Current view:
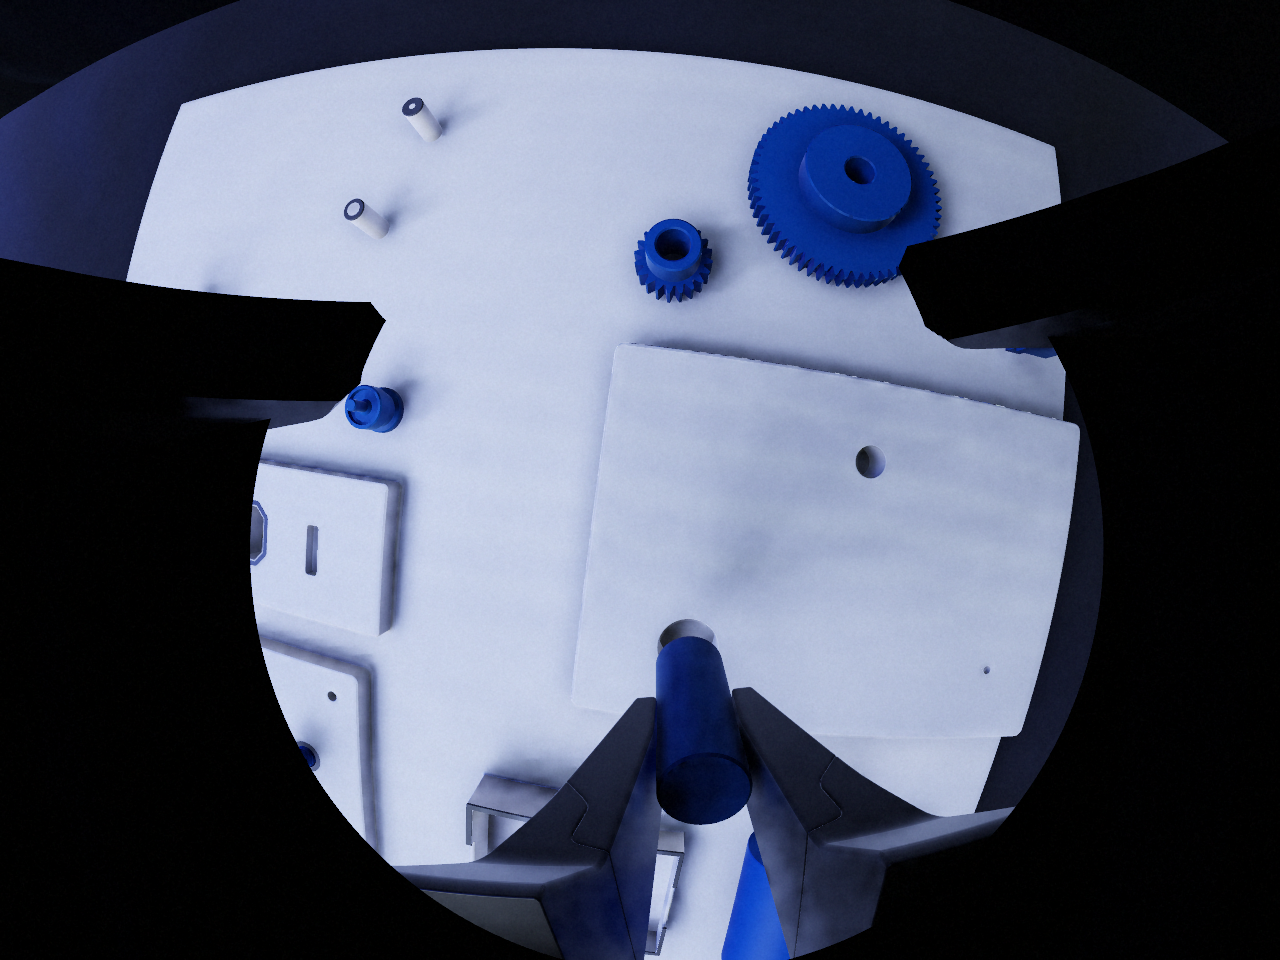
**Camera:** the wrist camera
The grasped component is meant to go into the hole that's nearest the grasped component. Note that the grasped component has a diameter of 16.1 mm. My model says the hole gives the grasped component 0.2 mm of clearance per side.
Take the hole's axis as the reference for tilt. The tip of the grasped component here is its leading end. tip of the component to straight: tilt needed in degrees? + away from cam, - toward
+6.3°
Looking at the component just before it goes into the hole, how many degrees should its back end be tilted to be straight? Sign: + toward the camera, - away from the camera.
+6.3°
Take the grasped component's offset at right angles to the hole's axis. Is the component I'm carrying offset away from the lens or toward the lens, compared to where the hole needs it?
It's offset toward the lens.
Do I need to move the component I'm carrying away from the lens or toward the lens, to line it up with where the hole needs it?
I need to move it away from the lens.
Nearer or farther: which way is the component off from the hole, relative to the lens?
Nearer
